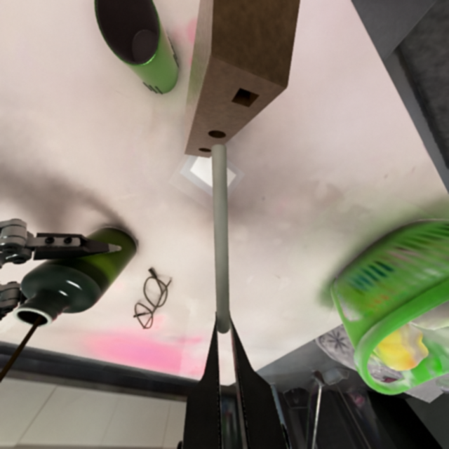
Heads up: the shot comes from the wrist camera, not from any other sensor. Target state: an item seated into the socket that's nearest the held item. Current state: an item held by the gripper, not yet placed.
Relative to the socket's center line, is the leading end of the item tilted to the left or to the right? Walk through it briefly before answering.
Leading end at [218, 147]
50 mm back along its center line: [221, 241]
If it were straight, that would be at [213, 238]
The difference has a component of 7.5 px to the right
At about 1.72 px/mm, that's 7.5 / 1.72 = 4.4 mm
Its back end leans asin(4.4 / 50) = 5° that way, so its leading end points to the left
So: Left
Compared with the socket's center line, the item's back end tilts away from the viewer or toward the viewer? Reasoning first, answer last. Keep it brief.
If it were straight, the item would be seen about 73° from end-on
It's seen about 67° from end-on
Its back end leans 73 - 67 = 6° toward the viewer, so its leading end points away from the viewer
So: Toward
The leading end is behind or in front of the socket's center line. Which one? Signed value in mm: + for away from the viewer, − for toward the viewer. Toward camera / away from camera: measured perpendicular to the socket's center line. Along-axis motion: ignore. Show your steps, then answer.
Leading end at [218, 147], socket at [217, 134]
Gap along the axis ≈ 7.4 mm
Pushed straight in, it lands at [219, 131]
Its miss has a component of 3.5 px toward the viewer
Scale that way ≈ 0.81 px/mm
Offset = 3.5 / 0.81 = 4.3 mm
So: -4.3
